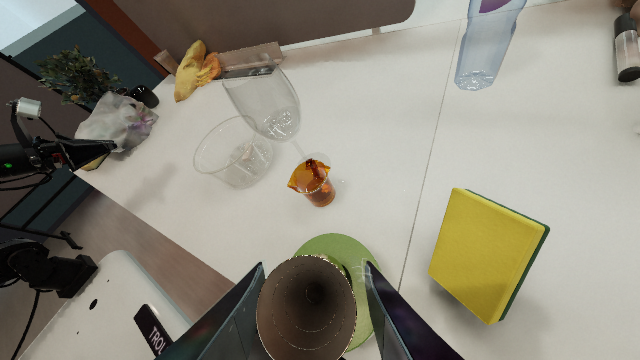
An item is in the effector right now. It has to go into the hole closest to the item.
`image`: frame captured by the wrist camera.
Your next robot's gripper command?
Swing the item's rear end 6 degrees toward the top of the picture and 19 degrees away from the viewer, pivoting on its leading end. Shift the item 1 mm toward the bottom of the picture and 1 mm away from the viewer. Then push it straight in.
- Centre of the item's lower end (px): [320, 281]
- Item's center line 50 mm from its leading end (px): [317, 287]
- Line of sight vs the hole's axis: 19 degrees
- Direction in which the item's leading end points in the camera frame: [0.06, 0.37, 0.93]
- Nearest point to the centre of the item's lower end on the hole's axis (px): [319, 282]
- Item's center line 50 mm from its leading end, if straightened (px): [299, 274]
